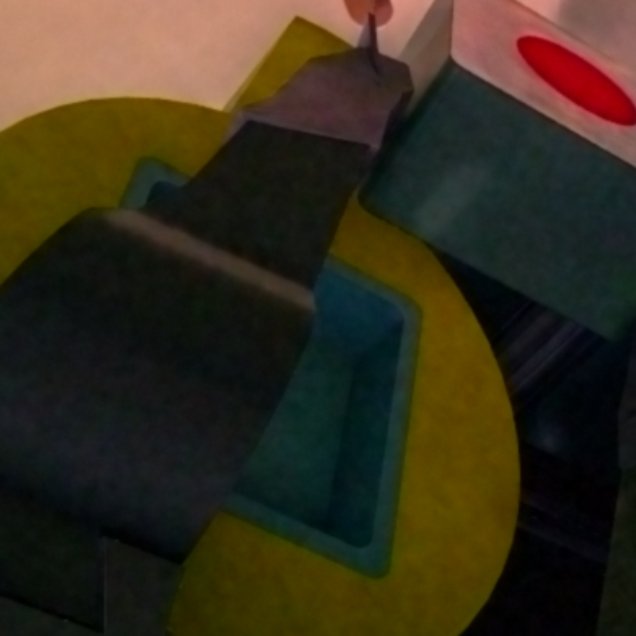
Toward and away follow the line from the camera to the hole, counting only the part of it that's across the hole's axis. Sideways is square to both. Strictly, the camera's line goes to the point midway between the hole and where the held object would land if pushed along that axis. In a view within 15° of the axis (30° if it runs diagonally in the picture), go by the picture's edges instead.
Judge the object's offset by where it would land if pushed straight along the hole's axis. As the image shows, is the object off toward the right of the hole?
Yes
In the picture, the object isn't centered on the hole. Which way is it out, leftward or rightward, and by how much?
Rightward, 7.9 mm
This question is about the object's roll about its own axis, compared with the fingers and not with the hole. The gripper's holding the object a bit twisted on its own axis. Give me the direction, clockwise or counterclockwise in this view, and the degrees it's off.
Clockwise, 2.0°
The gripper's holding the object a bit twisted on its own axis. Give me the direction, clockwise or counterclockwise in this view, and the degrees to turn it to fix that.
Counterclockwise, 2.0°
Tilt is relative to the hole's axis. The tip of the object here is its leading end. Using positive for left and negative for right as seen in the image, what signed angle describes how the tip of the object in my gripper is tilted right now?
-9.5°
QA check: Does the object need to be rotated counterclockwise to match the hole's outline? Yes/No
Yes
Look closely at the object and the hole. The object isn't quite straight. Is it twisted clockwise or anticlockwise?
clockwise
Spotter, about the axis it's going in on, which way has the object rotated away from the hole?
Clockwise
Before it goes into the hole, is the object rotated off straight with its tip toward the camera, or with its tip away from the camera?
It's rotated with its tip toward the camera.
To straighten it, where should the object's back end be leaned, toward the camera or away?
It should be leaned toward the camera.
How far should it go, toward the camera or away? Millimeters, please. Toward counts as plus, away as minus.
+24.6 mm
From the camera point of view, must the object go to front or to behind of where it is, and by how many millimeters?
To front, 24.6 mm
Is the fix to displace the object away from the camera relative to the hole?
No
